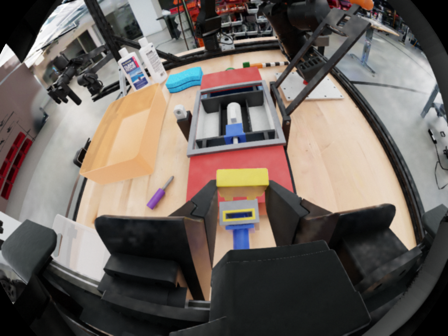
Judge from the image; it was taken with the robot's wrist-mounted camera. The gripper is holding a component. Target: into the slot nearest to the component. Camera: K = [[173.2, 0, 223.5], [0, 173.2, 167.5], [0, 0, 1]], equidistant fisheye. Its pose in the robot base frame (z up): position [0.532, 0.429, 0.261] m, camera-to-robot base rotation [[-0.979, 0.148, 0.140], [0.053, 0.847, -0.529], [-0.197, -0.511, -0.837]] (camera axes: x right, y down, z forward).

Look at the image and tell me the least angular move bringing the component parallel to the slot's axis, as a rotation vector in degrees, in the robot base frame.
[10, 7, 0]

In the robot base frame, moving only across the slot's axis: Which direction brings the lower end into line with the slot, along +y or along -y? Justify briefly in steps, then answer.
Move right ≈ -6.5 mm, along [-0.97, -0.26, 0.00]
Move to the far side ≈ -4.7 mm, along [0.26, -0.97, 0.00]
y: -6.5 × -0.26 + -4.7 × -0.97 = 6.2 mm
Final answer: +y

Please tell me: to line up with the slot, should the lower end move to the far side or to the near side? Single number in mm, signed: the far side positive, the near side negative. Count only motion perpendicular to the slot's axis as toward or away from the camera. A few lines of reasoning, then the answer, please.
Lower end at (239, 199), slot at (238, 215)
Gap along the axis ≈ 29.7 mm
Pushed straight in, it lands at (242, 208)
Its miss has a component of 4.2 px to the far side
Scale that way ≈ 0.9 px/mm
Offset = 4.2 / 0.9 = 4.7 mm
Final answer: -4.7

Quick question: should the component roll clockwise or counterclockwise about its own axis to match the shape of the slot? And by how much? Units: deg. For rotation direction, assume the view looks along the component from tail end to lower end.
2 degrees counterclockwise

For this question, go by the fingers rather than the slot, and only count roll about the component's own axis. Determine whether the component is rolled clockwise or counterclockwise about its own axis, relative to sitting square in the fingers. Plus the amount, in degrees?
1 degree clockwise

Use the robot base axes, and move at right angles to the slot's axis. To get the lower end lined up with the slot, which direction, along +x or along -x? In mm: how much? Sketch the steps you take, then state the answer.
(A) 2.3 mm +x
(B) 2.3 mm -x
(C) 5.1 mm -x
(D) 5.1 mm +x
Move right ≈ -6.5 mm, along [-0.97, -0.26, 0.00]
Move to the far side ≈ -4.7 mm, along [0.26, -0.97, 0.00]
x: -6.5 × -0.97 + -4.7 × 0.26 = 5.1 mm
Final answer: D

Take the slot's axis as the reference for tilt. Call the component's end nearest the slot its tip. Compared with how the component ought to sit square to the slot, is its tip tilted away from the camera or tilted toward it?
Away from the camera

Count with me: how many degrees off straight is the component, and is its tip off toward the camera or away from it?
11 degrees, away from the camera.

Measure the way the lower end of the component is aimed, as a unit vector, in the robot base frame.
[0.13, -0.17, -0.98]

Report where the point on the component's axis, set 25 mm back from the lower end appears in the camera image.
(240, 192)

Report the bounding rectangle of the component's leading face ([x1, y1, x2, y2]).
[226, 197, 253, 200]

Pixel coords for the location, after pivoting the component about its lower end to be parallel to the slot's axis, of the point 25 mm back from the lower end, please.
(236, 187)

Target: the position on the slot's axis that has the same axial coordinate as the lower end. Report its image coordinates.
(234, 206)
